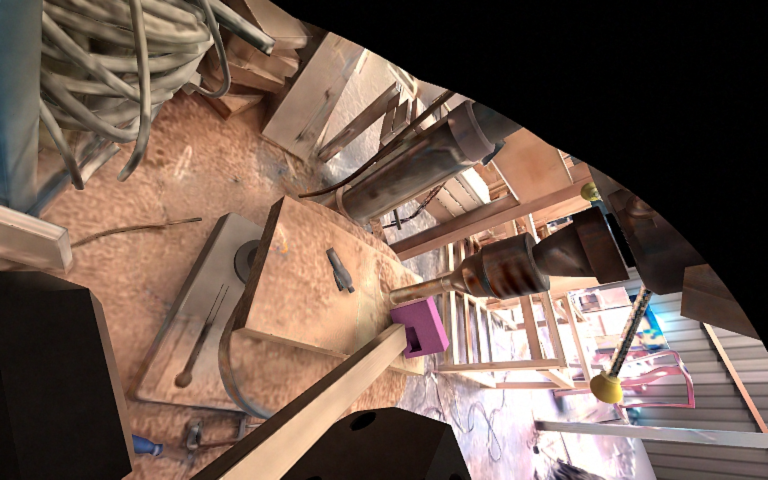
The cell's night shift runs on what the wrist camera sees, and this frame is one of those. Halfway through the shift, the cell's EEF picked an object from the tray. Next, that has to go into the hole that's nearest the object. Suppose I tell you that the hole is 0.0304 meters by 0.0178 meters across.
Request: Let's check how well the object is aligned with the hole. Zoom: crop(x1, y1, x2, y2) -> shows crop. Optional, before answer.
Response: crop(340, 270, 440, 370)
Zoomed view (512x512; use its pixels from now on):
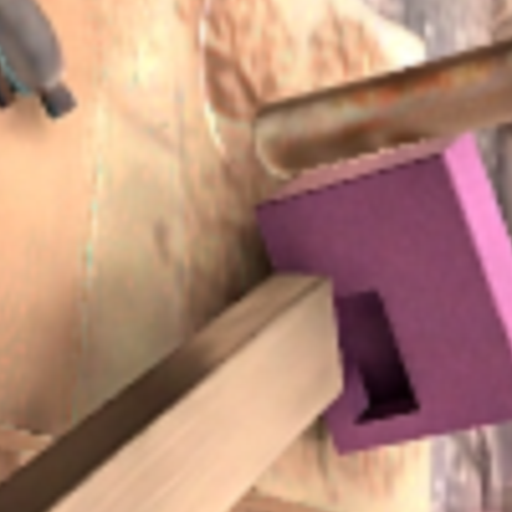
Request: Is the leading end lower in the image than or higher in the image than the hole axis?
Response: higher
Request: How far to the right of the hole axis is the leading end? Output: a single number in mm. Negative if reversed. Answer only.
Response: -11.5
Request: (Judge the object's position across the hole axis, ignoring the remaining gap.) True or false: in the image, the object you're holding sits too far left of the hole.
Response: True
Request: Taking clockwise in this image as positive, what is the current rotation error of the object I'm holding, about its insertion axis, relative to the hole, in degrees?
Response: +13°
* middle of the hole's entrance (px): (366,356)
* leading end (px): (308,331)
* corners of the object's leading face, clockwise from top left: (272,273), (330,274), (344,390), (287,387)
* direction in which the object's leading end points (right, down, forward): [0.43, -0.04, 0.90]
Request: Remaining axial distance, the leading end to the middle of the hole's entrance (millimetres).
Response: Can't tell exactly at this size: probably 0 to 31 mm. A closer look would help.
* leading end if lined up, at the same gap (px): (353,371)
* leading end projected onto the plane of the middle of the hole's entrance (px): (322,318)
